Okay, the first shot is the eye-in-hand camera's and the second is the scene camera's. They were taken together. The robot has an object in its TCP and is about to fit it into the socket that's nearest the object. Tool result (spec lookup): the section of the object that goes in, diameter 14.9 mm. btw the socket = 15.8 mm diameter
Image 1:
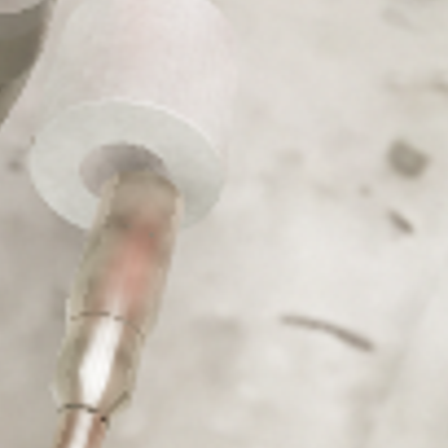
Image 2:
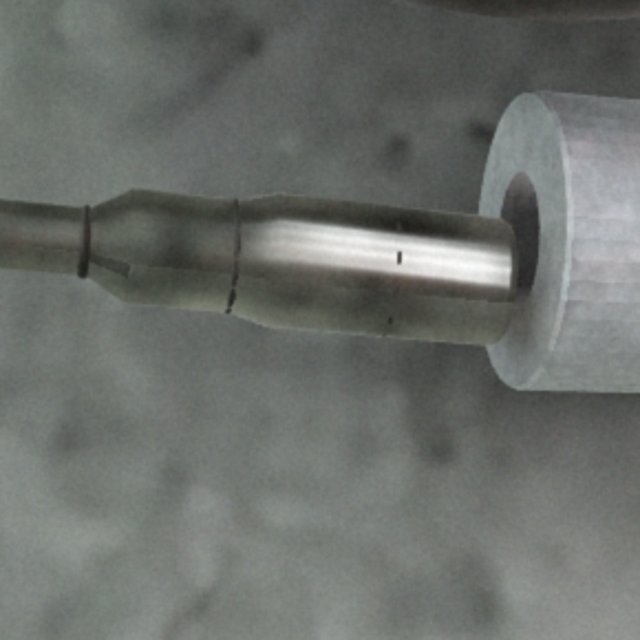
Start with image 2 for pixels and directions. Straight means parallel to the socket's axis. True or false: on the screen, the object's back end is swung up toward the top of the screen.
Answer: True
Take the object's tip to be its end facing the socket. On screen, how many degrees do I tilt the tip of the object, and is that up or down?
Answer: 3°, up
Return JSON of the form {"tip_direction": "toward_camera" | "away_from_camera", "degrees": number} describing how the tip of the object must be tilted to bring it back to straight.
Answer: {"tip_direction": "away_from_camera", "degrees": 3}
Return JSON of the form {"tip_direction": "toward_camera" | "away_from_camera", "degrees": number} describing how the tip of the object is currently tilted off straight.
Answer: {"tip_direction": "toward_camera", "degrees": 3}
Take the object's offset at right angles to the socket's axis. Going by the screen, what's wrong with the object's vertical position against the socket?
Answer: It's low
